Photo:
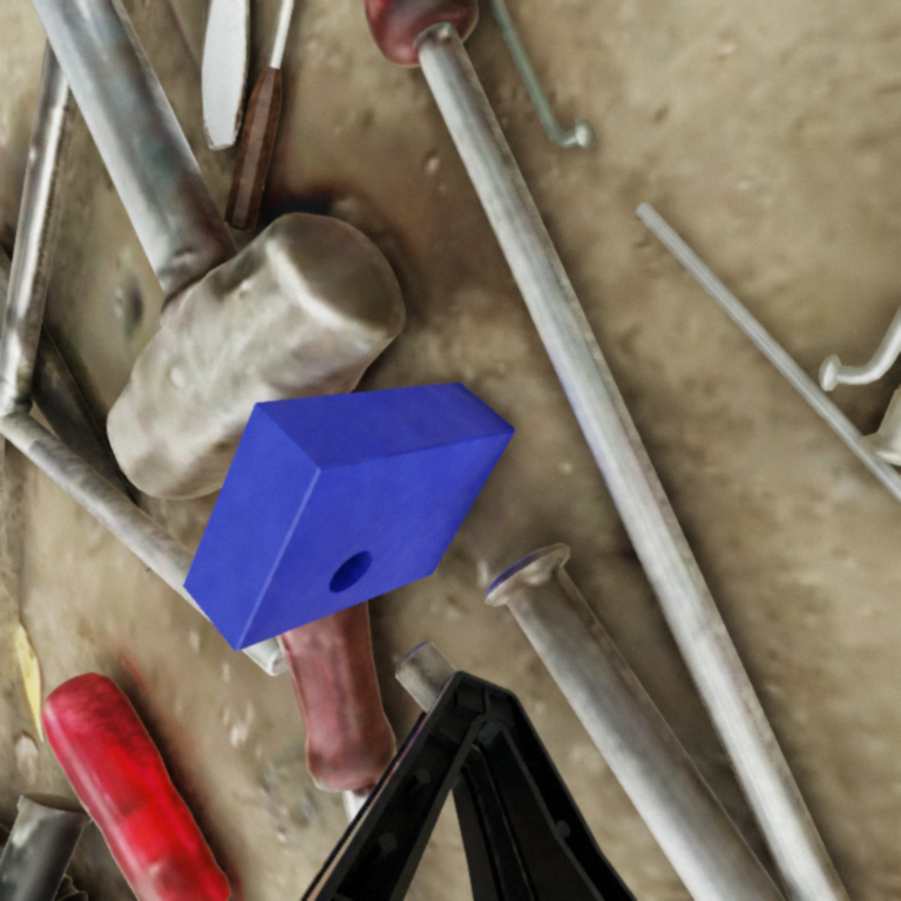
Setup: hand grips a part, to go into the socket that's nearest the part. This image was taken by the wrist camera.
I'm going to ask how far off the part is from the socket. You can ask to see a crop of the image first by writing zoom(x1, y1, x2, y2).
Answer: zoom(230, 510, 470, 750)
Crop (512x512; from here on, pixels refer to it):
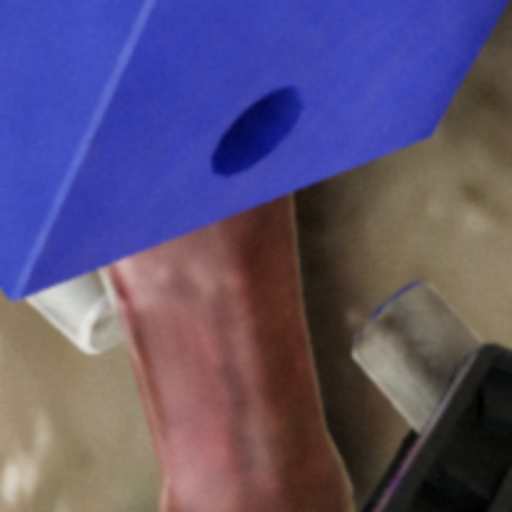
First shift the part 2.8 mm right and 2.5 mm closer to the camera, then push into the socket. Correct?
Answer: Not yet. Tilt the part's tail end 2° closer to the camera, pivoting on its leading end. Then make that move, and push it straight in.
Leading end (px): (387, 314)
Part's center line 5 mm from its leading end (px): (422, 353)
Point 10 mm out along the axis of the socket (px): (322, 200)
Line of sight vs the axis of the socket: 66°
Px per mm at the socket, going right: 10.2
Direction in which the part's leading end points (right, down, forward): [-0.66, -0.64, 0.39]
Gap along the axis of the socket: 21.9 mm
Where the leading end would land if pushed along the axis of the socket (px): (244, 158)
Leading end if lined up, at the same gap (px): (403, 288)
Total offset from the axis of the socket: 3.7 mm
